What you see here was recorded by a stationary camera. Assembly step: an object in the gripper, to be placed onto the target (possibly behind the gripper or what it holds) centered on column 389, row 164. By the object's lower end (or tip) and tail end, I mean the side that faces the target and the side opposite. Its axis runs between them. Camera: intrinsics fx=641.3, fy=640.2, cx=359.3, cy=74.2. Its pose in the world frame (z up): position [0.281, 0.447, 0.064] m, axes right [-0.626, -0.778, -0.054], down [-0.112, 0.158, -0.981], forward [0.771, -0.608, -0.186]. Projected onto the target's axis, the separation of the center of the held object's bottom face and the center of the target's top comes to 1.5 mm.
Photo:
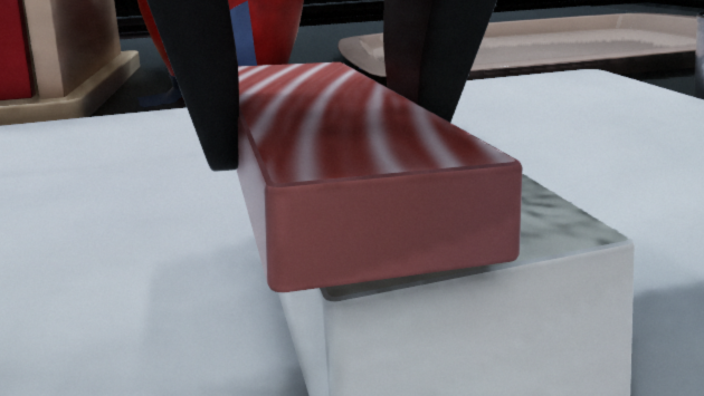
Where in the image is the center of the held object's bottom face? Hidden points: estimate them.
[321, 170]
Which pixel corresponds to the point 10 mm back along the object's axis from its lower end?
[320, 104]
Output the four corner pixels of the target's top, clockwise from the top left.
[249, 124], [419, 104], [641, 235], [323, 296]
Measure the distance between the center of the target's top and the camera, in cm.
10.2 cm
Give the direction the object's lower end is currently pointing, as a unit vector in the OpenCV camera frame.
[0.01, 0.99, 0.16]
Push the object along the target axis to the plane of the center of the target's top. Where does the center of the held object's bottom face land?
[322, 180]
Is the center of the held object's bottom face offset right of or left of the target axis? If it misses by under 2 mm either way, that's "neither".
left
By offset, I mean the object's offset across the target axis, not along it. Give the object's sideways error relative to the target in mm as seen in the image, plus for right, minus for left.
-10.5 mm
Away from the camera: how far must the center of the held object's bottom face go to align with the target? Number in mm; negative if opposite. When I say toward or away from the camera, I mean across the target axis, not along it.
5.4
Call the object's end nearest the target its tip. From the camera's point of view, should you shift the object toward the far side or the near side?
The far side
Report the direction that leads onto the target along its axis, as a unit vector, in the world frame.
[0.00, 0.00, -1.00]
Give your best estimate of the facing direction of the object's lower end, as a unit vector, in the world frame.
[0.01, 0.05, -1.00]
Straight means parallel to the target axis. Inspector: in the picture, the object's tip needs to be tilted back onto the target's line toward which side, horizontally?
Right
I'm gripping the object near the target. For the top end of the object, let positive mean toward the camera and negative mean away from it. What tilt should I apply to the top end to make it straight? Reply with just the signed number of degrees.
2
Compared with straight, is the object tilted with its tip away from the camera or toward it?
It's tilted with its tip toward the camera.
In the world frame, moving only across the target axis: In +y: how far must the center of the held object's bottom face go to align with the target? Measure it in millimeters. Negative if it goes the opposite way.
-11.6
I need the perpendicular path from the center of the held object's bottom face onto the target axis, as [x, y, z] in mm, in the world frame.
[-2.0, -11.6, 0.0]
